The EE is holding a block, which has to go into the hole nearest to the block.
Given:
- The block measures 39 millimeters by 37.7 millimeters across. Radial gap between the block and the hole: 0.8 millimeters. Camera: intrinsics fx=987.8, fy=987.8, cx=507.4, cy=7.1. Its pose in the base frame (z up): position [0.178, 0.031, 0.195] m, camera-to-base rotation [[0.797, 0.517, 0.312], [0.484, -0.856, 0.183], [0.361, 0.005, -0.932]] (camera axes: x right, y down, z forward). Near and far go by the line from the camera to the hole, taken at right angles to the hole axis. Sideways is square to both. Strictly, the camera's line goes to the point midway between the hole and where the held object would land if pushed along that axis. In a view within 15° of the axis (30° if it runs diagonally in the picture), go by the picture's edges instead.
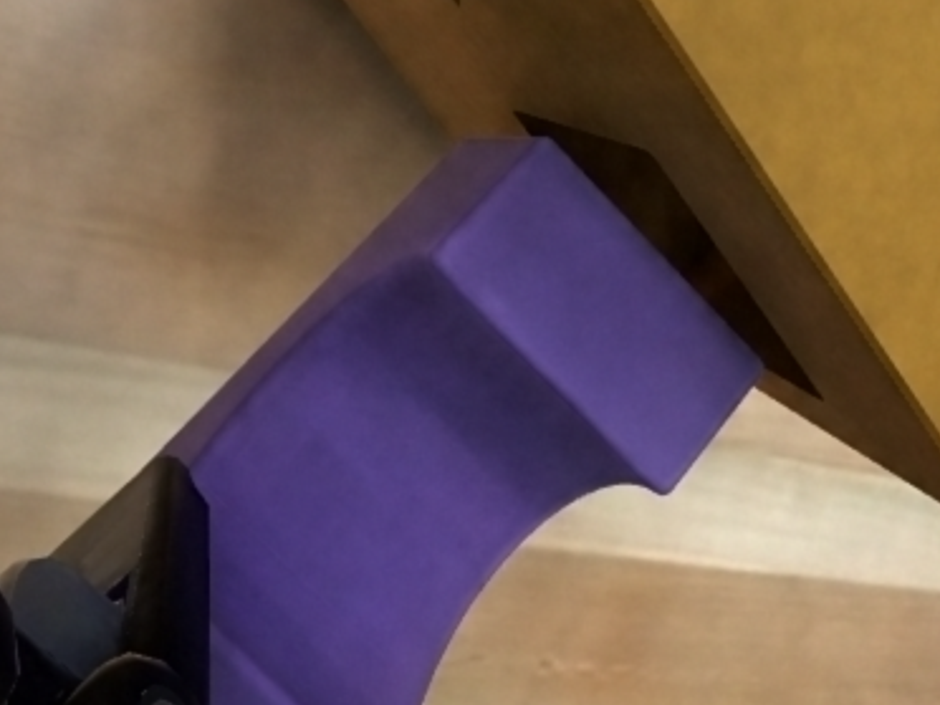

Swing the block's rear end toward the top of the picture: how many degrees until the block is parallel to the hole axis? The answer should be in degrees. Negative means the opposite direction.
5
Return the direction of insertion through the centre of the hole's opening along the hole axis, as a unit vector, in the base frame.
[0.36, 0.93, 0.00]
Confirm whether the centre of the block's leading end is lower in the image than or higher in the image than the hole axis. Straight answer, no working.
Higher
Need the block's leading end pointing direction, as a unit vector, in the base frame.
[0.28, 0.96, -0.02]
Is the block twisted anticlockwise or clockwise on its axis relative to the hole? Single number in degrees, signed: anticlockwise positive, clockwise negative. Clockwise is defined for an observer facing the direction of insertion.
10
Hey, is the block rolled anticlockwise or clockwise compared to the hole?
Anticlockwise
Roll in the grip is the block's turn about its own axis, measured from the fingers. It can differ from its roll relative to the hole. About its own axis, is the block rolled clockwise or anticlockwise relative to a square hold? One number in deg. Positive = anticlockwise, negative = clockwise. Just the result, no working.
9
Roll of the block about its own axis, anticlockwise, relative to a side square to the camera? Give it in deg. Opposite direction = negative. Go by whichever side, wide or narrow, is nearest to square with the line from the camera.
-19
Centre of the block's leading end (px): [599, 235]
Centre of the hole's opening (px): [651, 240]
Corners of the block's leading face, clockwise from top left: [465, 133], [548, 131], [773, 368], [636, 311]
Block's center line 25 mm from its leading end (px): [466, 386]
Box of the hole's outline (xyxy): [510, 108, 827, 404]
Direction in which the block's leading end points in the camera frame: [0.68, -0.68, 0.29]
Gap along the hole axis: 5.0 mm
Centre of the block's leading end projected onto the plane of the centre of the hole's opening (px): [626, 209]
